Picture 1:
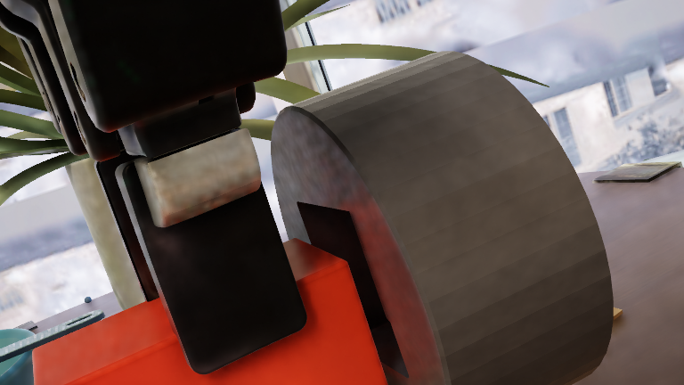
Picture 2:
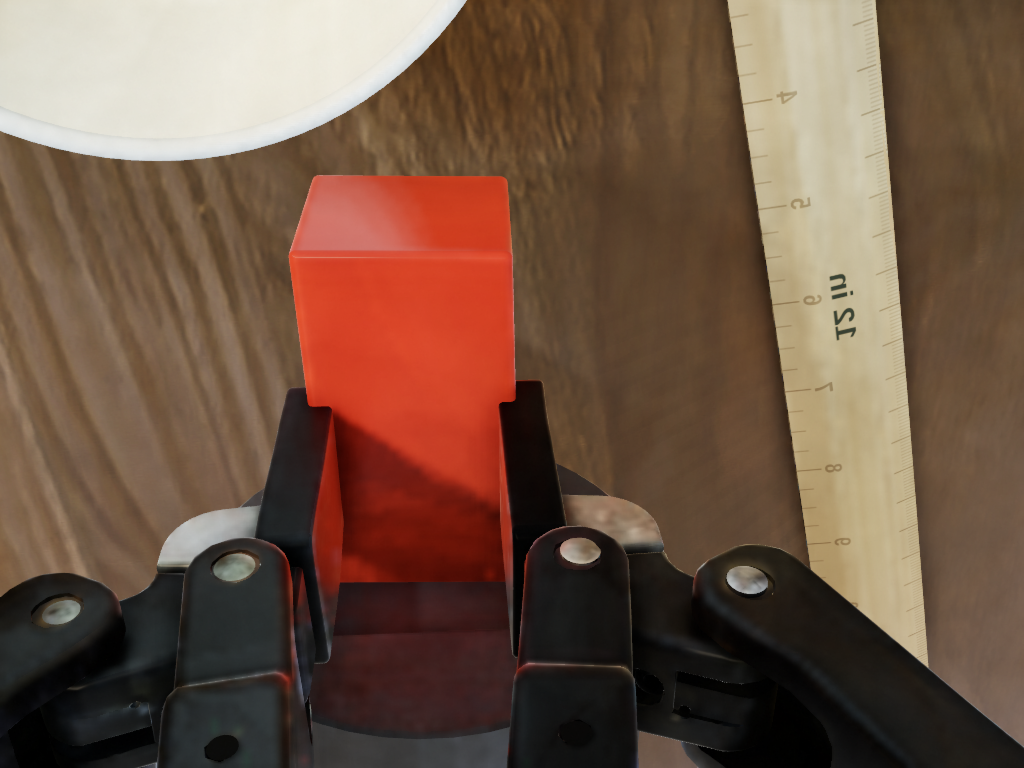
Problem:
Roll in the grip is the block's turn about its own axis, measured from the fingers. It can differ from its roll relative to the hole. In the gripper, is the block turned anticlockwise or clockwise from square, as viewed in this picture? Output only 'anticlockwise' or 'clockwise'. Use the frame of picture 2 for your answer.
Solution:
clockwise

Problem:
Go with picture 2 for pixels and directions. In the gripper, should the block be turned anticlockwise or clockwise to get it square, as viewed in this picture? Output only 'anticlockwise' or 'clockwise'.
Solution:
anticlockwise

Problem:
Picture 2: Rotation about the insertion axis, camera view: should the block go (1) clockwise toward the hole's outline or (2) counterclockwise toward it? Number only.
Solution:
2

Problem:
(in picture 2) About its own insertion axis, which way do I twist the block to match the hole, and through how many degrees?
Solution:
Counterclockwise, through 3.2 degrees.

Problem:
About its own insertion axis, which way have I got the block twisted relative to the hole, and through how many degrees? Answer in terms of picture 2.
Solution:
Clockwise, through 3.2 degrees.

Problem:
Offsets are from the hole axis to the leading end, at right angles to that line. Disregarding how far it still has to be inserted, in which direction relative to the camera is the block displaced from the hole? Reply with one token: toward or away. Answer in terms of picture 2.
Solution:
away

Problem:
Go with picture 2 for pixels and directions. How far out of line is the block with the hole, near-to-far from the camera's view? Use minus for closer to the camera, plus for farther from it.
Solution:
+4.9 mm
